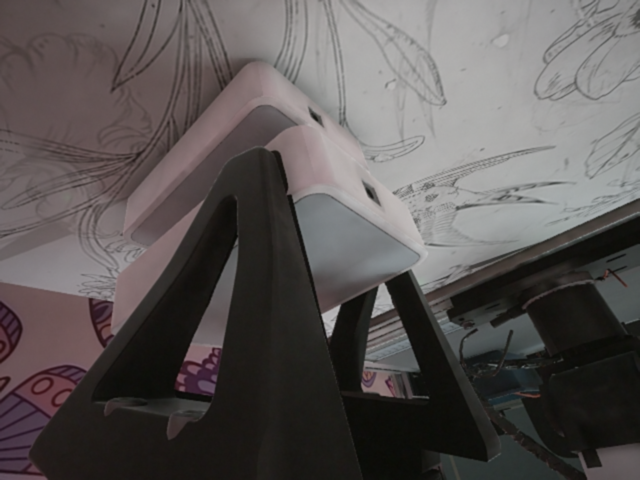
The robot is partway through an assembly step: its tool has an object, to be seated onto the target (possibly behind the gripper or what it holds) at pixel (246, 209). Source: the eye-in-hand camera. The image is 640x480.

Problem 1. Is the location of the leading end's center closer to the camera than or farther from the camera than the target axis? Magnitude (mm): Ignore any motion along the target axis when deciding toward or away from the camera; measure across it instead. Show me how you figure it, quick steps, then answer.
Leading end at (263,243), target at (246,209)
Gap along the axis ≈ 25.5 mm
Pushed straight on, it lands at (256,193)
Its miss has a component of 15.2 px closer to the camera
Scale that way ≈ 1.5 px/mm
Offset = 15.2 / 1.5 = 10.1 mm
Answer: Closer, 10.1 mm
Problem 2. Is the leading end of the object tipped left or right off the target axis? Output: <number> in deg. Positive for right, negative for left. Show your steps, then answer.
Leading end at (263,243)
10 mm back along its center line: (266,266)
If it were straight, that would be at (266,266)
The difference has a component of 0.5 px right
At about 2.74 px/mm, that's 0.5 / 2.74 = 0.2 mm
Its tail end leans asin(0.2 / 10) = 1° that way, so its leading end points left
Answer: -1
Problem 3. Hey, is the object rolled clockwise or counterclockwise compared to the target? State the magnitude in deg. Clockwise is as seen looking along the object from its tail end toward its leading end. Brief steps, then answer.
Across its leading end, its midline runs from (187,296) to (368,170)
Matched to the target, that would run from (191,296) to (365,168)
So it's rolled about 2° clockwise
Answer: Clockwise, 2 degrees
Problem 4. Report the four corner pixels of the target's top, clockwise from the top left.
(263,85), (379,178), (238,276), (114,240)
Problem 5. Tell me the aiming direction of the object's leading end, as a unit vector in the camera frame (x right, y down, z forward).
[-0.21, -0.82, 0.53]
